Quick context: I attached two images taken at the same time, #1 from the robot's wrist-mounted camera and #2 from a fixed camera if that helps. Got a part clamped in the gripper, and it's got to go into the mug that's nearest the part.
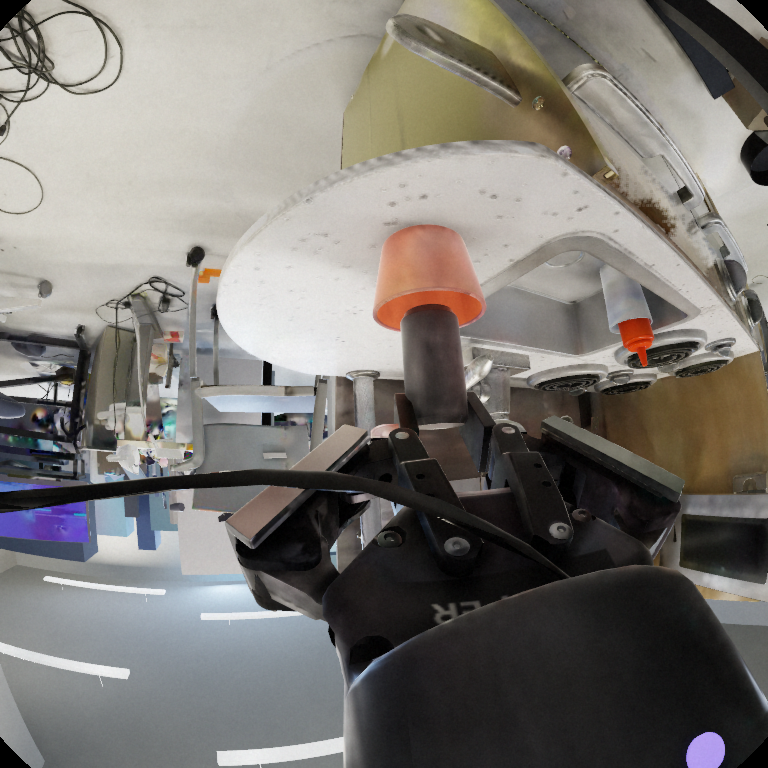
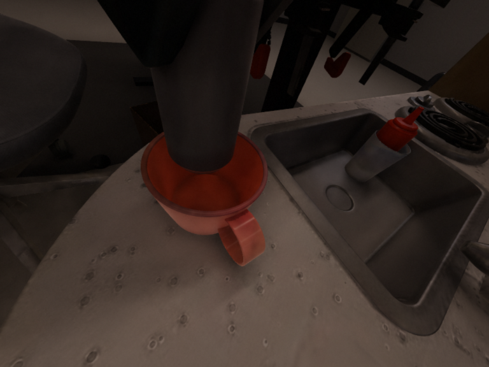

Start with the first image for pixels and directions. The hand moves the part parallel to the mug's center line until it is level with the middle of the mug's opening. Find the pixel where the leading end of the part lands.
[428, 311]

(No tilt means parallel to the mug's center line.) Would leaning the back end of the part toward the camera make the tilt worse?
Yes

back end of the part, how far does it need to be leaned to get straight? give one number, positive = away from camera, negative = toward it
+1.5°

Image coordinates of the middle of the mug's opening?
[429, 314]

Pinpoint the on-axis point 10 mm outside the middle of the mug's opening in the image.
[431, 333]

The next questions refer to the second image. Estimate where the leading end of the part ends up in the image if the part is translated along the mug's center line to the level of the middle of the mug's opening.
[202, 156]

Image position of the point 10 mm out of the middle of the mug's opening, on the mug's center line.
[211, 143]

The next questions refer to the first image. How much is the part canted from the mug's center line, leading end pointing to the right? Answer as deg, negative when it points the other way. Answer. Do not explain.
-0.9

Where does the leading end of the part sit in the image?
[428, 314]

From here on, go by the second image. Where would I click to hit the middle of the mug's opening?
[210, 159]

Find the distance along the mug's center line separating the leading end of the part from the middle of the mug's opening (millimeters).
1 mm

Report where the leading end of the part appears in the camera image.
[202, 154]

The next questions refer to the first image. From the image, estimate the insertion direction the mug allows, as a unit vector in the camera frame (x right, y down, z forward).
[-0.04, -0.98, 0.21]

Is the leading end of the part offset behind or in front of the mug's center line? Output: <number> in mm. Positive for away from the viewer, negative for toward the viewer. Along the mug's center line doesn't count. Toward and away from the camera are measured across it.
-4

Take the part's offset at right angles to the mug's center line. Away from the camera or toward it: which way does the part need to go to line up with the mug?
away
